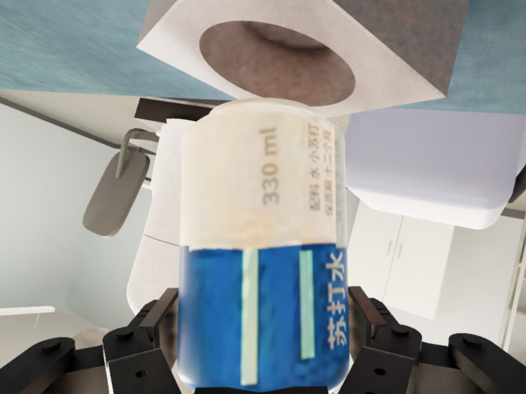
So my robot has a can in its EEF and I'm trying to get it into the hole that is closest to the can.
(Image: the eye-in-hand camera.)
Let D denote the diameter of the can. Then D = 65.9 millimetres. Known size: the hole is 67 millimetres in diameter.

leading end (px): [263, 119]
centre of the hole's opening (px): [276, 71]
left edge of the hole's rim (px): [199, 48]
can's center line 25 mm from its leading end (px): [263, 178]
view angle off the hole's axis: 65 degrees
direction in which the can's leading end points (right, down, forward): [0.00, -0.99, 0.11]
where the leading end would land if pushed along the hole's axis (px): [276, 72]
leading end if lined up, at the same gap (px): [263, 119]
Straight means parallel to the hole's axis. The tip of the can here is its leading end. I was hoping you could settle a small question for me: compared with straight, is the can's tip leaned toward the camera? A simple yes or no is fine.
No
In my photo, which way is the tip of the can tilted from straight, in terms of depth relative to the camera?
Away from the camera
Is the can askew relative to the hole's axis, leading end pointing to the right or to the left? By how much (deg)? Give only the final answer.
15 degrees left
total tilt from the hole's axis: 15 degrees
